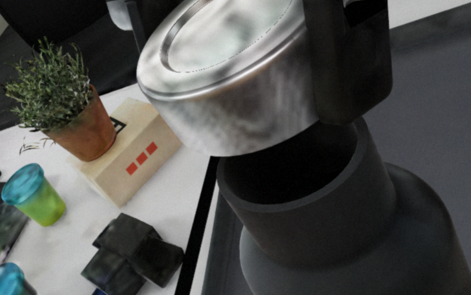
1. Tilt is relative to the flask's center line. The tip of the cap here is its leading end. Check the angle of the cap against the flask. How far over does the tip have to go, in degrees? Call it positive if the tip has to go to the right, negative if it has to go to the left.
-2°
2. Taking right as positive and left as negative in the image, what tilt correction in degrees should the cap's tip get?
-2°
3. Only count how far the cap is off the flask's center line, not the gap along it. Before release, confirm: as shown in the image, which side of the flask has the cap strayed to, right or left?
Right
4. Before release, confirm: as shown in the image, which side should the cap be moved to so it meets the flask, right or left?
Left
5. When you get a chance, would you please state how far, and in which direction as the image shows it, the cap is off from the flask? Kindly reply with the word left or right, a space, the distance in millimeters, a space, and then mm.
right 3 mm
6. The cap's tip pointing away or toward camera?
away
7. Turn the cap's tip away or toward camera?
toward
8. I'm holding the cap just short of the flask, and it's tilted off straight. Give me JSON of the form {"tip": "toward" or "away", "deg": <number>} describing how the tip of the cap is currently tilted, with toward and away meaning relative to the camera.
{"tip": "away", "deg": 2}
